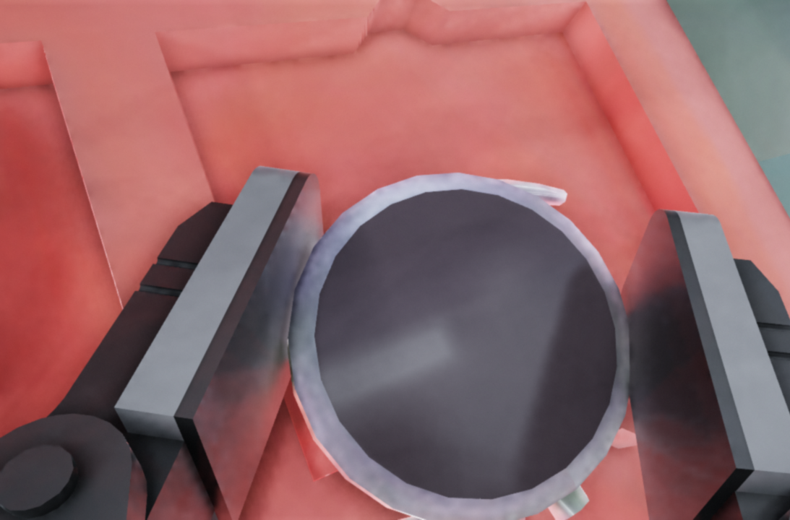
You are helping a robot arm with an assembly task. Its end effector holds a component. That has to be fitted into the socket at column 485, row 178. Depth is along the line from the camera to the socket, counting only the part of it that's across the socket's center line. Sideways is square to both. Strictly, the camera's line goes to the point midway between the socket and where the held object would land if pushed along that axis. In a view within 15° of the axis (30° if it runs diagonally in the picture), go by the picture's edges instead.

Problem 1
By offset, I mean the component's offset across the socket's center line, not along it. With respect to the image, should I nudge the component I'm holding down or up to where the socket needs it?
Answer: up
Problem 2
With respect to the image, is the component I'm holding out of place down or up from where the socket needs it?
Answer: down
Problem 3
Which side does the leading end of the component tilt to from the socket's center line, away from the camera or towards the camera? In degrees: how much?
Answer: Away, 6 degrees
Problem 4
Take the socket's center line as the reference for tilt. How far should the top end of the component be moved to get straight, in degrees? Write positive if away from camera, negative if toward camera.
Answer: +6°
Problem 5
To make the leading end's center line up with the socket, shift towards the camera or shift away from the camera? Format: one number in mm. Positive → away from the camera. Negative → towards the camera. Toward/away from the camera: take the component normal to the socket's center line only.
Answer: 31.4
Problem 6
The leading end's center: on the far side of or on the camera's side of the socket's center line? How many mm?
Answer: Camera's side, 31.4 mm
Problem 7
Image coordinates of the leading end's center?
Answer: [453, 348]
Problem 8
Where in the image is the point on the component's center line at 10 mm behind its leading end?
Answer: [474, 332]
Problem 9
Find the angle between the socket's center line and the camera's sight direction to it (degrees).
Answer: 39 degrees
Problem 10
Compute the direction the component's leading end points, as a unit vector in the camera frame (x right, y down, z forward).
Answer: [-0.28, 0.33, 0.90]
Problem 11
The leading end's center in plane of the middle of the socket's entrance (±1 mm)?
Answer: No
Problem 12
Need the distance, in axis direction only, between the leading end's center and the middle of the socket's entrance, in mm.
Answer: 7.7 mm
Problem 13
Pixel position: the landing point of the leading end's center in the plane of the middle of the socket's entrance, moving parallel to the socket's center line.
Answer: [435, 360]
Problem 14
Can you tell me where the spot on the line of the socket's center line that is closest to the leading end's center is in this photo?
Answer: [504, 157]
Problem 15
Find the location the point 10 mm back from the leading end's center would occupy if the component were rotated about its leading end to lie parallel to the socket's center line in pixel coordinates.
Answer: [482, 329]
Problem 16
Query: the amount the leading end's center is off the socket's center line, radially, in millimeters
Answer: 35.4 mm
